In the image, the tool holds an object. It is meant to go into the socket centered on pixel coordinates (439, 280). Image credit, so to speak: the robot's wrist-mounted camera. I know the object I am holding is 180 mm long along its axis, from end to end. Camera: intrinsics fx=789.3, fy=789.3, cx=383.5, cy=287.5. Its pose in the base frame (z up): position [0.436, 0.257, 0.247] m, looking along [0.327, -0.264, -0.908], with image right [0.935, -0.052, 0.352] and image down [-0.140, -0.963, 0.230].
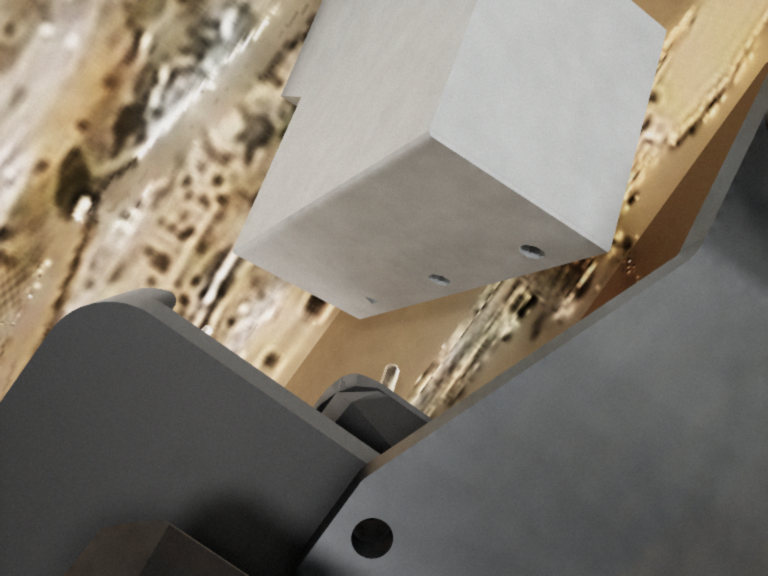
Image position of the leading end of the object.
[393, 365]

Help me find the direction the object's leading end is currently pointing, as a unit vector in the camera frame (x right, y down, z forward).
[0.29, -0.85, 0.44]

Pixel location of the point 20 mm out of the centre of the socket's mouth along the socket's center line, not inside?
[412, 361]

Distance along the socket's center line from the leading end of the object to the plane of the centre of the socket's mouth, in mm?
17.4 mm

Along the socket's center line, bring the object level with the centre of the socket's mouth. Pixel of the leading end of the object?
[416, 300]

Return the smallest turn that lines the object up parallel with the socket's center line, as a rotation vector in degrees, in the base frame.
[5, -3, 1]

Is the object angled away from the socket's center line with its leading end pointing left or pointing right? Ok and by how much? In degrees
left, 1°

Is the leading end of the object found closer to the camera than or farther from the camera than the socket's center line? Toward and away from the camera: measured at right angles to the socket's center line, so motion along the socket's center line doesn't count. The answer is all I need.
farther

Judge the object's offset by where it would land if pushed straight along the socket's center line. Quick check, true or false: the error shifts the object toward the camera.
False

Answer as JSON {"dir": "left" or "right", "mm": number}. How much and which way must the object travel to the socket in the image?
{"dir": "right", "mm": 3.6}

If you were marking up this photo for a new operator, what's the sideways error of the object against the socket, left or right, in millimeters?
Left, 3.6 mm

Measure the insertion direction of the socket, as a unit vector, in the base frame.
[0.54, 0.74, -0.40]

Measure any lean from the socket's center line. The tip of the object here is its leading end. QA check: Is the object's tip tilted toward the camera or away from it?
The tip is tilted 6° away from the camera.

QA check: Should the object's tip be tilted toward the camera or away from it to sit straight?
The tip should be tilted 6° toward the camera.

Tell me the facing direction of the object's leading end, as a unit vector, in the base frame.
[0.53, 0.69, -0.49]

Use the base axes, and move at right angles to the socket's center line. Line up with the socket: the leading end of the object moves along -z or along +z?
+z
